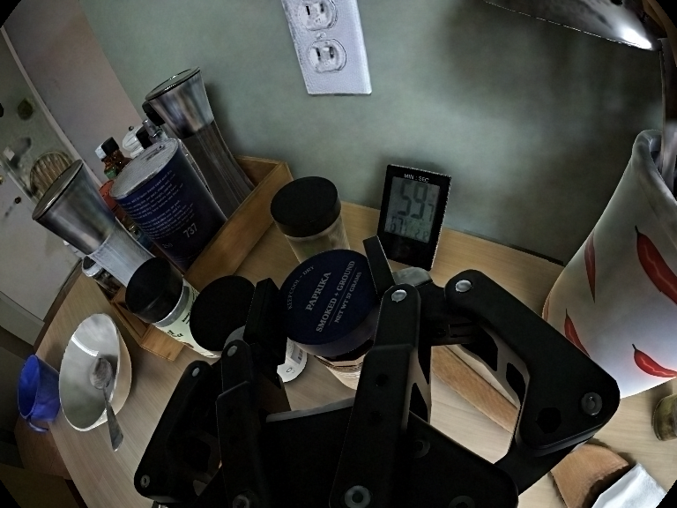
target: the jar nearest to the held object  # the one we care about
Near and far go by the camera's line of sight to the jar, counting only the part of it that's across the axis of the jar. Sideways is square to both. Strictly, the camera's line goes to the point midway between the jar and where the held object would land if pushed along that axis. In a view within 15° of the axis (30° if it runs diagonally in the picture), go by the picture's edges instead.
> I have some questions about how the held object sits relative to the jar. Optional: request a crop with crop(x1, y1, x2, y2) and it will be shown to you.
crop(220, 200, 410, 390)
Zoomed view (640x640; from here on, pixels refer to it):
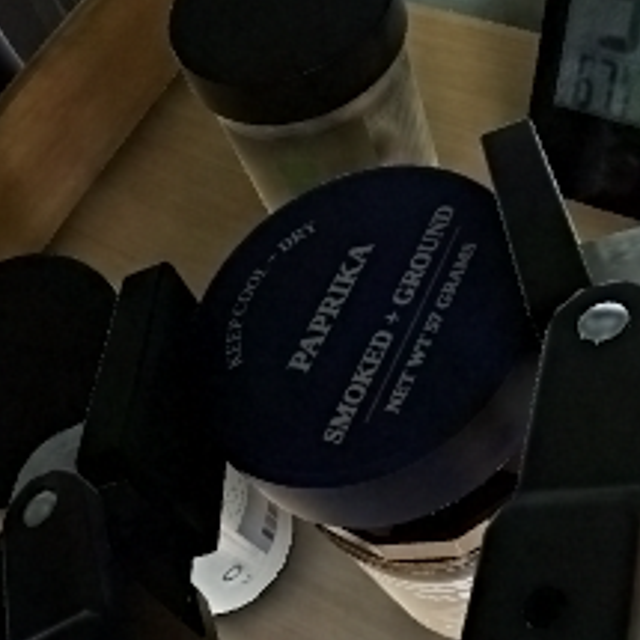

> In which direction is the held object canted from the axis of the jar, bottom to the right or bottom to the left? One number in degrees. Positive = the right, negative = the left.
+7

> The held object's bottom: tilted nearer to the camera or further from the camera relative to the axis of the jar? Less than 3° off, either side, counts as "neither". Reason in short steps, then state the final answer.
Bottom at [385, 360]
10 mm back along its center line: [356, 322]
If it were straight, that would be at [369, 328]
The difference has a component of 12.2 px further from the camera
At about 6.64 px/mm, that's 12.2 / 6.64 = 1.8 mm
Its top leans asin(1.8 / 10) = 10° that way, so its bottom points nearer to the camera
Answer: nearer

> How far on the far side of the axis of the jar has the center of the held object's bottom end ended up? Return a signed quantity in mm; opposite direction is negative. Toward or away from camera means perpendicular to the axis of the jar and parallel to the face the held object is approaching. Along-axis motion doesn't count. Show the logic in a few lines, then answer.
Bottom at [385, 360], jar at [412, 405]
Gap along the axis ≈ 13.5 mm
Pushed straight on, it lands at [403, 397]
Its miss has a component of 11.4 px further from the camera
Scale that way ≈ 6.0 px/mm
Offset = 11.4 / 6.0 = 1.9 mm
Answer: +1.9
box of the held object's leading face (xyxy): [228, 217, 561, 529]
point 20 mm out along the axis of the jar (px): [385, 349]
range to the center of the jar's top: 14.3 cm
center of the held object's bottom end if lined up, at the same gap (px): [394, 369]
